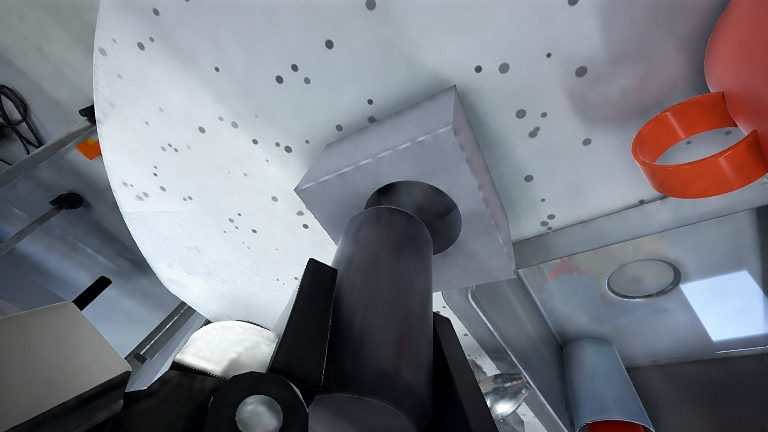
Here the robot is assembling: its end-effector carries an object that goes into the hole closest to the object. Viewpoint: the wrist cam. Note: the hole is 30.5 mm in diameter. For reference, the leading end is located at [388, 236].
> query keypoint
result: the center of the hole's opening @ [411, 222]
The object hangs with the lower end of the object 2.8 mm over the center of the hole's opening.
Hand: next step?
Swing the object's back end 3° to the left and 4° away from the viewer, pivoting on its leading end. Shift the object 6 mm to the right and 6 mm toward the viewer. Then push it straight in.

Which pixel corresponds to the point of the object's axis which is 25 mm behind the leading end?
[377, 298]

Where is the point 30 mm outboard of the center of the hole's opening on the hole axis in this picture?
[395, 301]

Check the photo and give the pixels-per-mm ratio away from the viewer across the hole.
2.5

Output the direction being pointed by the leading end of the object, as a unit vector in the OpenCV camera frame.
[0.12, -0.57, 0.81]

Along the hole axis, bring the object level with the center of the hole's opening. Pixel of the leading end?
[389, 230]

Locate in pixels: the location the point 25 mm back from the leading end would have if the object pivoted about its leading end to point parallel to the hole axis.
[370, 301]
